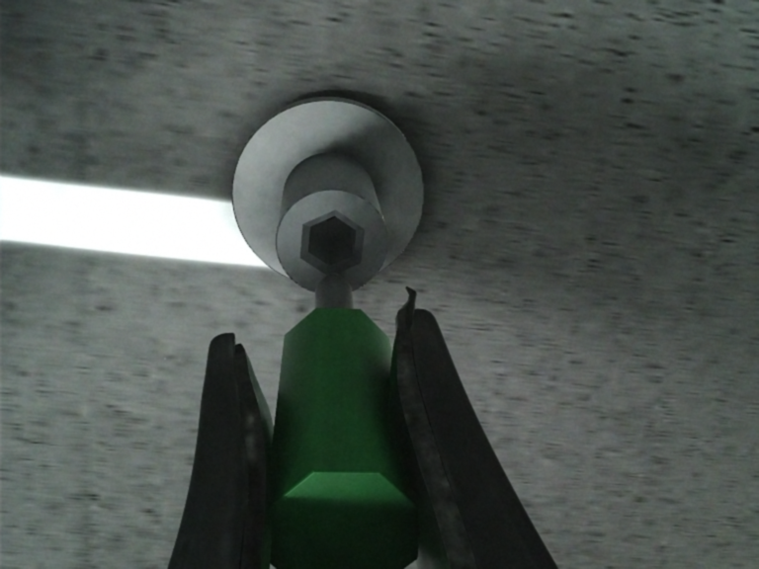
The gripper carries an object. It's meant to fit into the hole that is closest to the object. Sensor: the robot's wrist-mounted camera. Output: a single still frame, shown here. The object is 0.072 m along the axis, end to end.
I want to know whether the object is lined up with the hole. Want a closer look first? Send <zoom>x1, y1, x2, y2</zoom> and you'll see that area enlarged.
<zoom>210, 170, 450, 410</zoom>
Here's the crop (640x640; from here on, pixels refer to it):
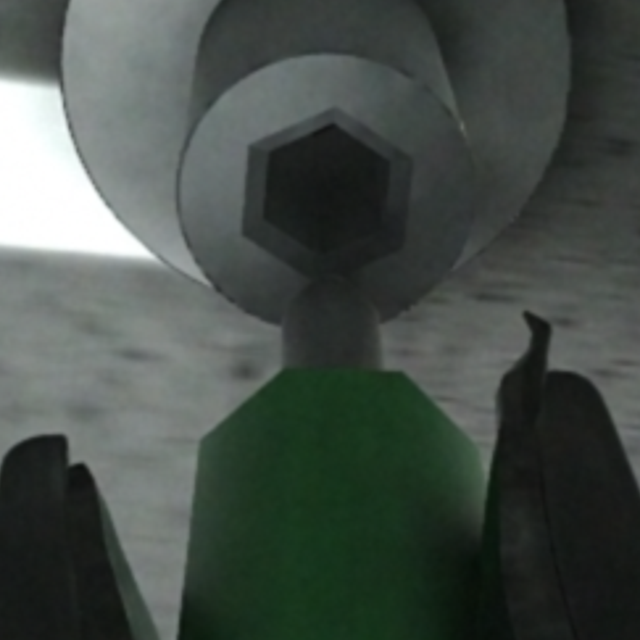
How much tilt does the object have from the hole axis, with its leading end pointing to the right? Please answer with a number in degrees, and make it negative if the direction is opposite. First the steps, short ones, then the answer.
Leading end at (329, 292)
30 mm back along its center line: (336, 477)
If it were straight, that would be at (341, 478)
The difference has a component of 4.7 px to the left
At about 16.92 px/mm, that's 4.7 / 16.92 = 0.3 mm
Its rear end leans asin(0.3 / 30) = 1° that way, so its leading end points to the right
Final answer: 1
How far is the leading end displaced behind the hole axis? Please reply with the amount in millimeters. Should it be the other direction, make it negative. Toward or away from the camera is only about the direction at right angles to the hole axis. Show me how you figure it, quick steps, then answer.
Leading end at (329, 292), hole at (327, 197)
Gap along the axis ≈ 0.9 mm
Pushed straight in, it lands at (329, 287)
Its miss has a component of 90.0 px away from the viewer
Scale that way ≈ 12.73 px/mm
Offset = 90.0 / 12.73 = 7.1 mm
Final answer: 7.1
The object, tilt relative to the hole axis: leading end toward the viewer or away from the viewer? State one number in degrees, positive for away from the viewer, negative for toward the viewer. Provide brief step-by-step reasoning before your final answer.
If it were straight, the object would be seen about 22° from end-on
It's seen about 21° from end-on
Its rear end leans 22 - 21 = 1° toward the viewer, so its leading end points away from the viewer
Final answer: 1
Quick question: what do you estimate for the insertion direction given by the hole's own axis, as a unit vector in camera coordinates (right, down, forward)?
[-0.08, -0.38, 0.92]
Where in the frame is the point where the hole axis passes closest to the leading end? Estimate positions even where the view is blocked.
(327, 201)
